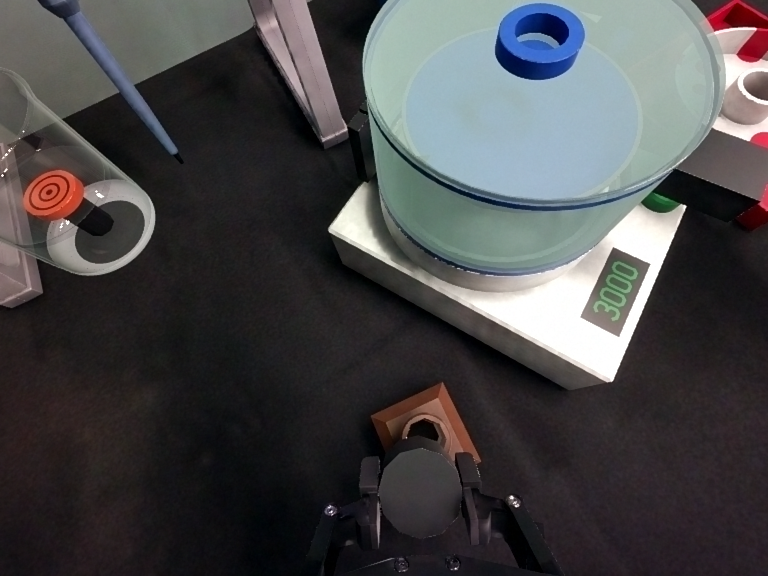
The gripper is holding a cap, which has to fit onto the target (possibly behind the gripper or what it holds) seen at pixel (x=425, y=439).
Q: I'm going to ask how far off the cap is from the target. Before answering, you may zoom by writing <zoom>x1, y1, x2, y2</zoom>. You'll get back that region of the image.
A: <zoom>340, 356, 560, 576</zoom>
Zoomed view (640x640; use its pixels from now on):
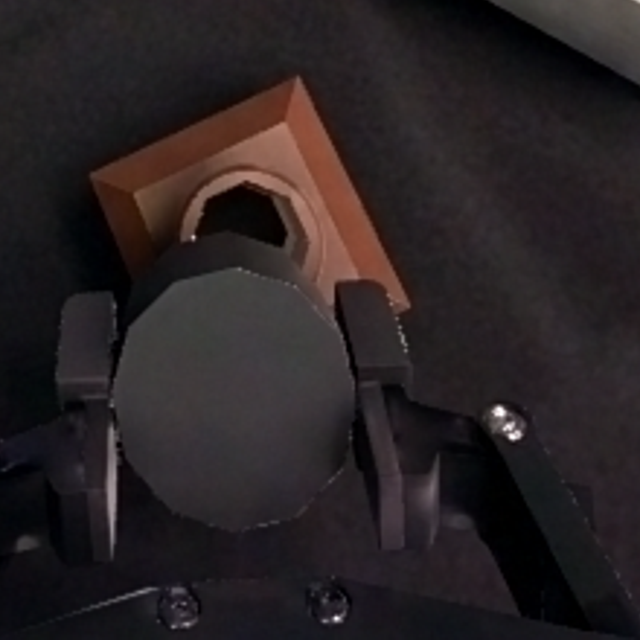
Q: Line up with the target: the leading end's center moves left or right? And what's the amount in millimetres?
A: Right, 4.6 mm
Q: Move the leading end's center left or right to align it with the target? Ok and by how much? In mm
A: Right, 4.6 mm
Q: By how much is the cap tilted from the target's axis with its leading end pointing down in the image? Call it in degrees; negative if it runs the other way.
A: -10.9
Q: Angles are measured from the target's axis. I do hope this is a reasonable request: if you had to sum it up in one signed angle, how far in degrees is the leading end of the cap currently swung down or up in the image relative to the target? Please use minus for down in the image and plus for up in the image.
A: +10.9°
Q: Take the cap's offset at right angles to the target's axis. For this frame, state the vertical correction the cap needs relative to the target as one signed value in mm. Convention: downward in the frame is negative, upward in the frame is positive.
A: +14.9 mm
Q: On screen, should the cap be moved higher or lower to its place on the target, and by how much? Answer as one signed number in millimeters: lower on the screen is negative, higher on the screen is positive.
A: +14.9 mm
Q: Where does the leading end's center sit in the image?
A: (226,345)
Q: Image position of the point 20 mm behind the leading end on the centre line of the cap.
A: (233,392)
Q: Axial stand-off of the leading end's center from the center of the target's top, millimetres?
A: Unclear when looking along the axis: roughly 0 to 11 mm. A side view would help.
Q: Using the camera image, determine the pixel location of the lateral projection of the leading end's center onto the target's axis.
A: (251,245)
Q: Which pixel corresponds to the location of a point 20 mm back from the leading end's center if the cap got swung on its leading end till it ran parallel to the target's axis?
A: (227,362)
